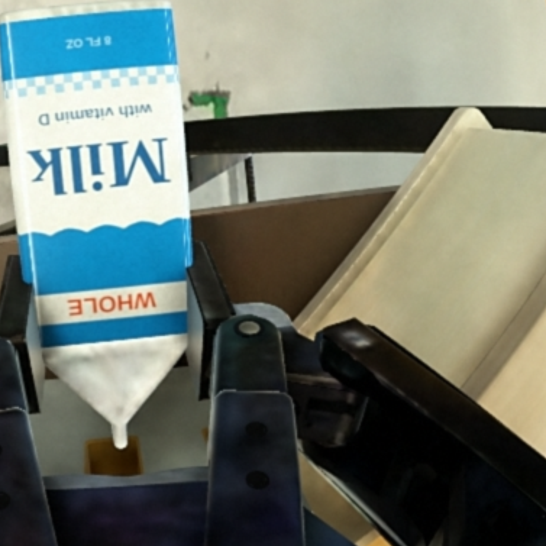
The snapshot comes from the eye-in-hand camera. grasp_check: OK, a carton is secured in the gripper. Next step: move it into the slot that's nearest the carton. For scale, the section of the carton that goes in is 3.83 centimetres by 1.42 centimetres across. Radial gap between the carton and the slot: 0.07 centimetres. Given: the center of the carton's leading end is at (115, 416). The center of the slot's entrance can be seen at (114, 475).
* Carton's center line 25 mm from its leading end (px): (109, 333)
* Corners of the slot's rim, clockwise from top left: (87, 443), (135, 438), (146, 515), (87, 520)

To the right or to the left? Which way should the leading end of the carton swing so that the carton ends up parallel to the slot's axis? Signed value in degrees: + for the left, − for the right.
-1

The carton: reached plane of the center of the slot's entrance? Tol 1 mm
No

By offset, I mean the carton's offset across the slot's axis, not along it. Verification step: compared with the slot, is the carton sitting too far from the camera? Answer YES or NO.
YES
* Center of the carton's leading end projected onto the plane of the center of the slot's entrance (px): (120, 471)
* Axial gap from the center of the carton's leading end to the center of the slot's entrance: 19 mm

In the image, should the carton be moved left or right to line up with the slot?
Left

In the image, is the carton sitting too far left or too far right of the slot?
Right
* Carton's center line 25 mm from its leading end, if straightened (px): (108, 333)

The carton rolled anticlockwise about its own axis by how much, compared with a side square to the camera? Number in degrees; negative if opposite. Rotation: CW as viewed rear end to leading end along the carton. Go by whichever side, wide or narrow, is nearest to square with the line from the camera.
+2
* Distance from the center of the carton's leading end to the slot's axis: 3 mm
